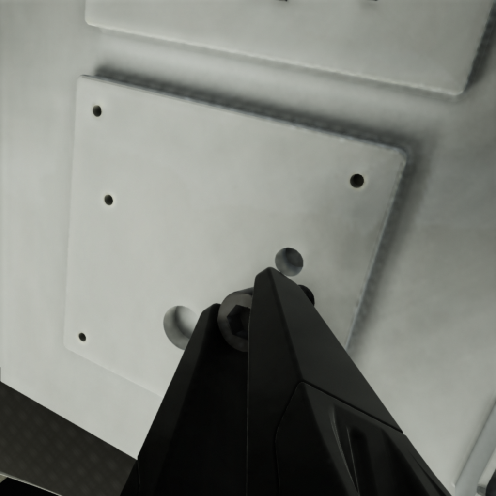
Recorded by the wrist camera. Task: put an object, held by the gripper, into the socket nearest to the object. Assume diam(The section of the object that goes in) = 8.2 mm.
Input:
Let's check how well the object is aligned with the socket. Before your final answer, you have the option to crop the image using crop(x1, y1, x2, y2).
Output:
crop(250, 200, 410, 360)
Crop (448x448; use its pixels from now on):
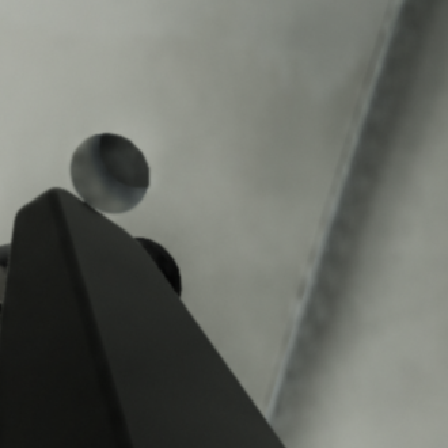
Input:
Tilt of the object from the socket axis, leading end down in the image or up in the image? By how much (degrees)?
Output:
down, 10°
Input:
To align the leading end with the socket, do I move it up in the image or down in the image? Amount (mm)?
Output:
up, 3.7 mm
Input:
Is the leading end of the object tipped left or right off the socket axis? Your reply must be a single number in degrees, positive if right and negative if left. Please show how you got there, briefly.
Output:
Leading end at x=141, y=280
10 mm back along its center line: x=90, y=299
If it were straight, that would be at x=105, y=321
The difference has a component of 16.5 px left
At about 11.09 px/mm, that's 16.5 / 11.09 = 1.5 mm
Its tail end leans asin(1.5 / 10) = 9° that way, so its leading end points right
So: 9
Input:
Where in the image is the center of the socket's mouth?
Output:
x=109, y=173
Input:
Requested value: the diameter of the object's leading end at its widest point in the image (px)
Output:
90 px
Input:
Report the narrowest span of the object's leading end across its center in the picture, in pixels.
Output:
78 px
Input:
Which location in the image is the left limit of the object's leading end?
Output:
x=101, y=272
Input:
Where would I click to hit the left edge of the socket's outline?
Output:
x=70, y=168
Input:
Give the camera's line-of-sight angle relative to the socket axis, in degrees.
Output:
26°
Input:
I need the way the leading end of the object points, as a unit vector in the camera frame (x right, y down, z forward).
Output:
[0.54, -0.07, 0.84]
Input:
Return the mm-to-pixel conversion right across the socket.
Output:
8.8
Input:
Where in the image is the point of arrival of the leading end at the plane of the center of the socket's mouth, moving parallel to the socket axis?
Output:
x=195, y=218
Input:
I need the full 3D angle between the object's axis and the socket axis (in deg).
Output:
13°
